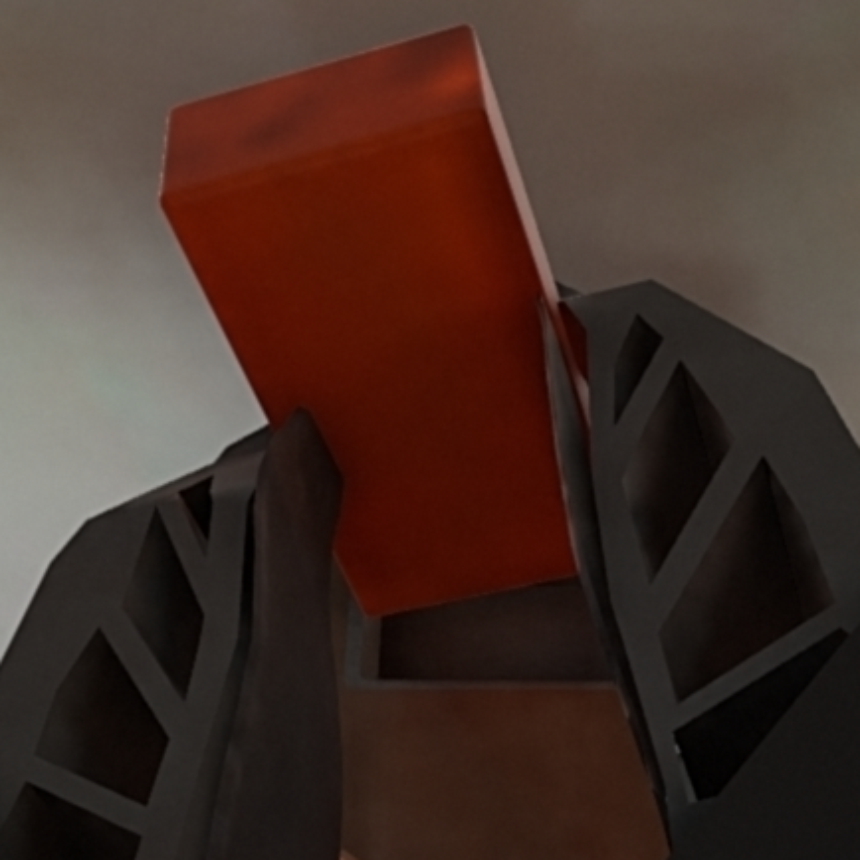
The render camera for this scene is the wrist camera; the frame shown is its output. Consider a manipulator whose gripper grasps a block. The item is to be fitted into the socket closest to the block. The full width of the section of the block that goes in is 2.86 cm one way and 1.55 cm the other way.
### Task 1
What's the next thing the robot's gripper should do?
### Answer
Tilt the block's rear end 7° right and 15° toward the camera, pivoting on its leading end. Turn it 9° clockwise, as seen from its rear end. Move the block 5.9 mm toward the camera. Then guide it straight in.

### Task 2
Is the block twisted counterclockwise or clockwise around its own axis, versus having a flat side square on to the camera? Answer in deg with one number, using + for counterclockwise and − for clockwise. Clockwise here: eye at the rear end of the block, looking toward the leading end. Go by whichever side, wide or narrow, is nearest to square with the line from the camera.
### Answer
-10

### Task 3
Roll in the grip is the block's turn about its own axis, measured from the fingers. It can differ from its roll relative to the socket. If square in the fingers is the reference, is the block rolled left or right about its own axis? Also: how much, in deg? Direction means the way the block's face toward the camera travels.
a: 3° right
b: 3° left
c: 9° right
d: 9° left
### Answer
a
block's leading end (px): (492, 544)
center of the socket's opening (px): (502, 608)
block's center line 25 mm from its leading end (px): (429, 381)
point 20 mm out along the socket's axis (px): (486, 522)
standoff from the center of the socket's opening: 3.7 mm
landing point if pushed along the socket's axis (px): (495, 559)
